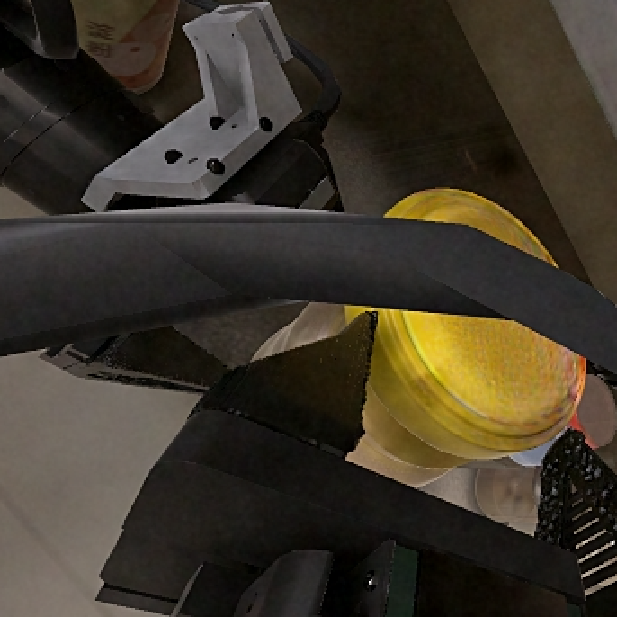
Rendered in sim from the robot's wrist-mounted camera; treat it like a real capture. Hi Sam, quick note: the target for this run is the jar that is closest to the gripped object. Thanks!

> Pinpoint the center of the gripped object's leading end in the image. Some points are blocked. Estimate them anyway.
(472, 325)
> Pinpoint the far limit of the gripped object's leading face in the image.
(544, 299)
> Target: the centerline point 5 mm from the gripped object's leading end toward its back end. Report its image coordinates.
(479, 321)
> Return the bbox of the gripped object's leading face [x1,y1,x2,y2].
[343, 209, 560, 459]
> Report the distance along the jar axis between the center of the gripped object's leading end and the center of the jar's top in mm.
35.0 mm
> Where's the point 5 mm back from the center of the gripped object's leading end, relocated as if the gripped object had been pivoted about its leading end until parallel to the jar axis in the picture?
(479, 322)
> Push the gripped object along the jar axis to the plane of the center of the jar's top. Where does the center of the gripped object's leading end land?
(429, 343)
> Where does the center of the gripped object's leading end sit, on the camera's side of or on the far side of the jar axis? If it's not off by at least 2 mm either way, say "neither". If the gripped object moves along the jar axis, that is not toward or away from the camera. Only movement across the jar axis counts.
Camera's side
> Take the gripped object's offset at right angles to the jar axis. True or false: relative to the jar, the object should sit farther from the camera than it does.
True
